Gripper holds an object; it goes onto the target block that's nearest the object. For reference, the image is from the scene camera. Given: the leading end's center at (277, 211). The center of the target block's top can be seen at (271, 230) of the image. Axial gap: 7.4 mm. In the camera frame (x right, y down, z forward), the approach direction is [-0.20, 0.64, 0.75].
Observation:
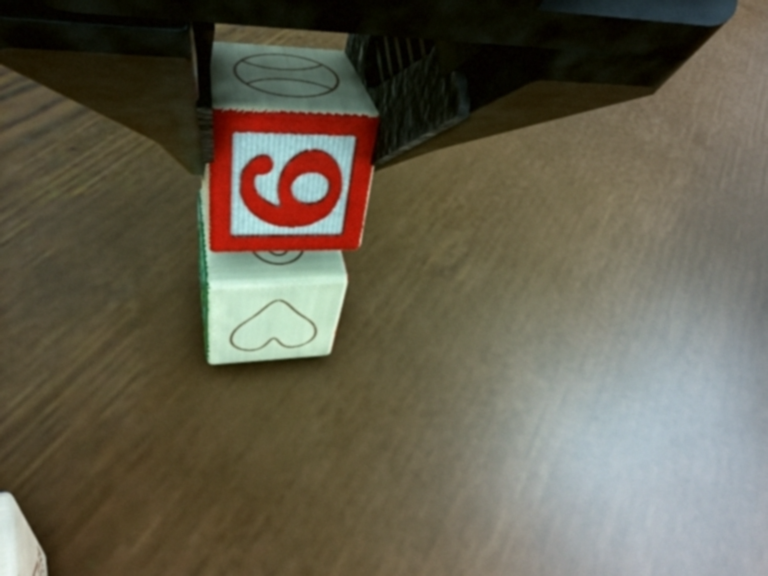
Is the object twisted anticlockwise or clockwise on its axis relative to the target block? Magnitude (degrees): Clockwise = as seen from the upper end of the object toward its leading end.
1 degree clockwise

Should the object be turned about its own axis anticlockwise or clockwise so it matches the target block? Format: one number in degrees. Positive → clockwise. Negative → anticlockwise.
-1

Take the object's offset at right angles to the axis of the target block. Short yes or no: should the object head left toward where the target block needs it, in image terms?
Yes

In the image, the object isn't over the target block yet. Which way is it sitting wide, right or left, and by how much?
Right, 1 mm

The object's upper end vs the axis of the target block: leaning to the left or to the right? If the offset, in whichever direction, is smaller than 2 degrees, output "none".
none

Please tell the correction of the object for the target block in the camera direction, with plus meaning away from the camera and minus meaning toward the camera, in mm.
+2 mm

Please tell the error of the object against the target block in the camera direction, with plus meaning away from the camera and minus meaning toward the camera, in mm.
-2 mm

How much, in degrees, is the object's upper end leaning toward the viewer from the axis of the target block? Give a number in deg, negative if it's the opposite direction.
-10

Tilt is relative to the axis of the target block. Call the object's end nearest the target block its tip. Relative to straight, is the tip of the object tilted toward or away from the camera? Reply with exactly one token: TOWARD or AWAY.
TOWARD

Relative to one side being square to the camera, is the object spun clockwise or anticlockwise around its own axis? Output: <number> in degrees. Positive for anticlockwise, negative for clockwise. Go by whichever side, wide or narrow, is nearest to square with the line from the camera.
9

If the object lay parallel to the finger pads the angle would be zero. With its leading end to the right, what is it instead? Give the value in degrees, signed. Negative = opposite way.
0

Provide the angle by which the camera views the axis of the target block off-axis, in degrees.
45

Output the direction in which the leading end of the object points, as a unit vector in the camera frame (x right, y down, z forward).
[-0.16, 0.77, 0.62]

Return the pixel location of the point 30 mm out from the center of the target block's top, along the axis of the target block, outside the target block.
(282, 118)

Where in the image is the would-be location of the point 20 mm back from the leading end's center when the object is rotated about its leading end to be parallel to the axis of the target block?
(285, 135)

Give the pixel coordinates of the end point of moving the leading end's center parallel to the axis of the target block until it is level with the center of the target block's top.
(274, 235)
